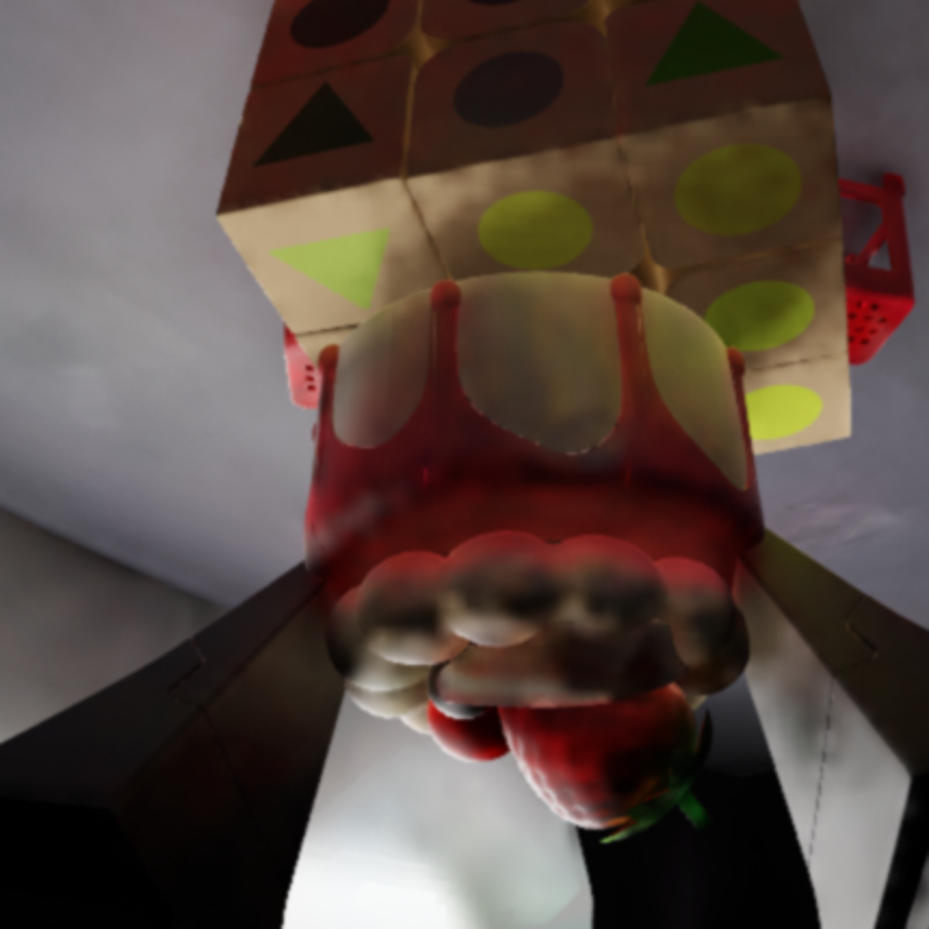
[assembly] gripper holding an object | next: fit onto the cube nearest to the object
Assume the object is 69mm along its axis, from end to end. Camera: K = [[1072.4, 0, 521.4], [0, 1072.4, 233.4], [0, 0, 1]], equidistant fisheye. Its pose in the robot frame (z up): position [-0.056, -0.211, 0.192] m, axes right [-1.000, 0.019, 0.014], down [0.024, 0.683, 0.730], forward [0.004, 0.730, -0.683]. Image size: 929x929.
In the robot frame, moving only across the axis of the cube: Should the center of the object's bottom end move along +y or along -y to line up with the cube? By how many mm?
0.3 mm +y
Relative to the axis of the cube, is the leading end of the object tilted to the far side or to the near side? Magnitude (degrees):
0.4 deg to the near side
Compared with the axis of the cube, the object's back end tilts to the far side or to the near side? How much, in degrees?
0.4 deg to the far side
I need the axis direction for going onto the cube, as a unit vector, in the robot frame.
[0.00, 0.00, -1.00]
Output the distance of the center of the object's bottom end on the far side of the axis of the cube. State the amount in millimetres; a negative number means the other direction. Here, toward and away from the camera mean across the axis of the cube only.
-0.6
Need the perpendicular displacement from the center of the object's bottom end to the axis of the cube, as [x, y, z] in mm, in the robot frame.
[-8.9, 0.3, 0.0]
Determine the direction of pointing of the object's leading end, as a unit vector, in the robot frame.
[0.01, -0.01, -1.00]
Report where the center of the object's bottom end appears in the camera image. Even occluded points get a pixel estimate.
[526, 397]
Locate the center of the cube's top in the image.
[579, 350]
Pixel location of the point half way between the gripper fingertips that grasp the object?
[549, 552]
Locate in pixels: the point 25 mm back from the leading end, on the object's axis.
[530, 540]
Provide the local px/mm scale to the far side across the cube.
3.7
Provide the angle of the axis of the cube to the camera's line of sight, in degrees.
53.2
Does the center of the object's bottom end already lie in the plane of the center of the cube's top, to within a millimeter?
No
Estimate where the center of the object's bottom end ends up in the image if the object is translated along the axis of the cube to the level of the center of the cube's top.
[525, 350]
